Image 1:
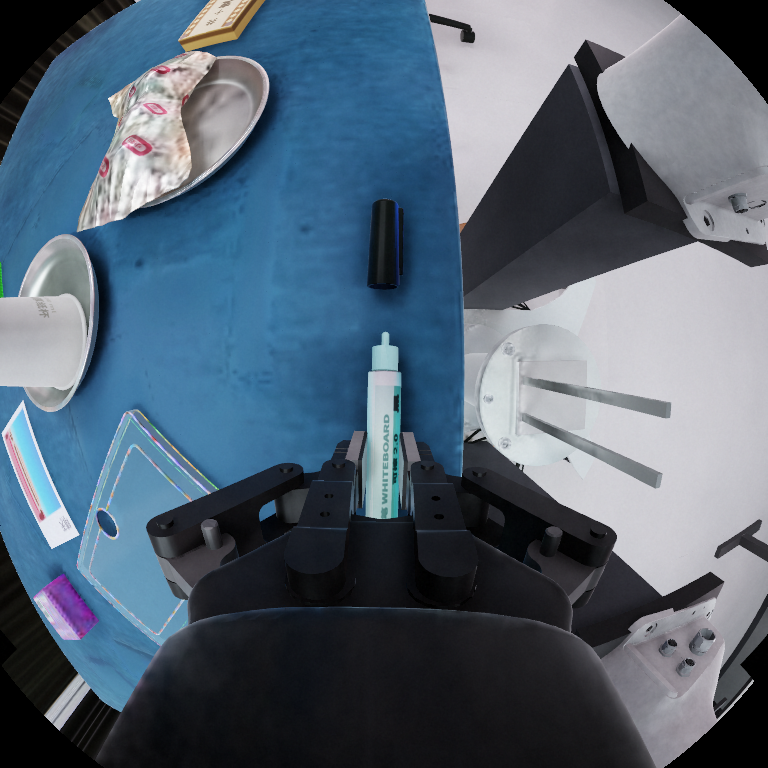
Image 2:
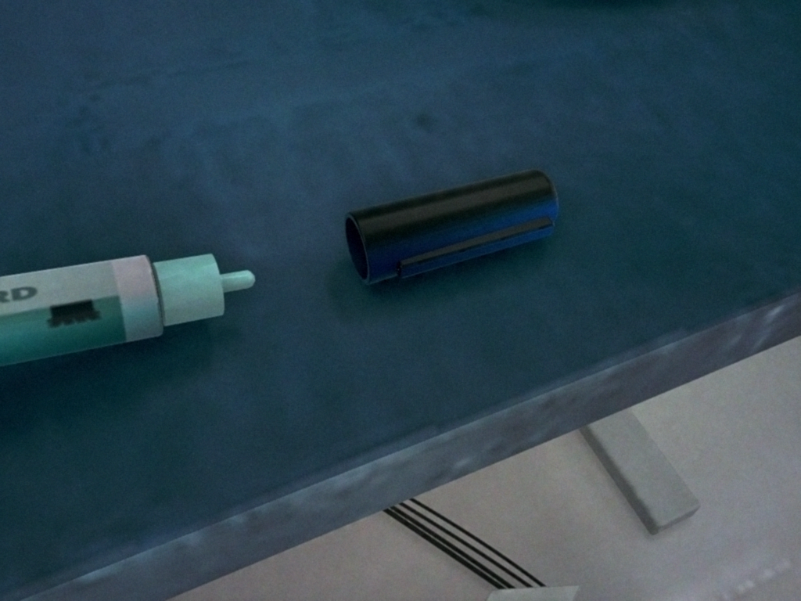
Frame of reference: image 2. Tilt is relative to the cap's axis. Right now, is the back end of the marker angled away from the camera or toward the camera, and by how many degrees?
Toward the camera, 7 degrees

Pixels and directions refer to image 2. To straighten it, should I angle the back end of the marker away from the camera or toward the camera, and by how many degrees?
Away from the camera, 7 degrees

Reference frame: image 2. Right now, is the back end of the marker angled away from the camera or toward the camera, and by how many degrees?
Toward the camera, 7 degrees

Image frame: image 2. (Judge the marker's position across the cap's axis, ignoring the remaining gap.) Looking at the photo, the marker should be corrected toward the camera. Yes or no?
No

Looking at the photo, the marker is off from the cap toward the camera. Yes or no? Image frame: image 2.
Yes

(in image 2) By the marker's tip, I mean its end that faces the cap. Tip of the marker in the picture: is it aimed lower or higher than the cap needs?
lower

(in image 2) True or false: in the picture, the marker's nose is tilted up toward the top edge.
False

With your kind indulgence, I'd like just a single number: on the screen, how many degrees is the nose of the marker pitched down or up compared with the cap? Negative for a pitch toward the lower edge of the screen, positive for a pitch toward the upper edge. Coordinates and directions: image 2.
-6°
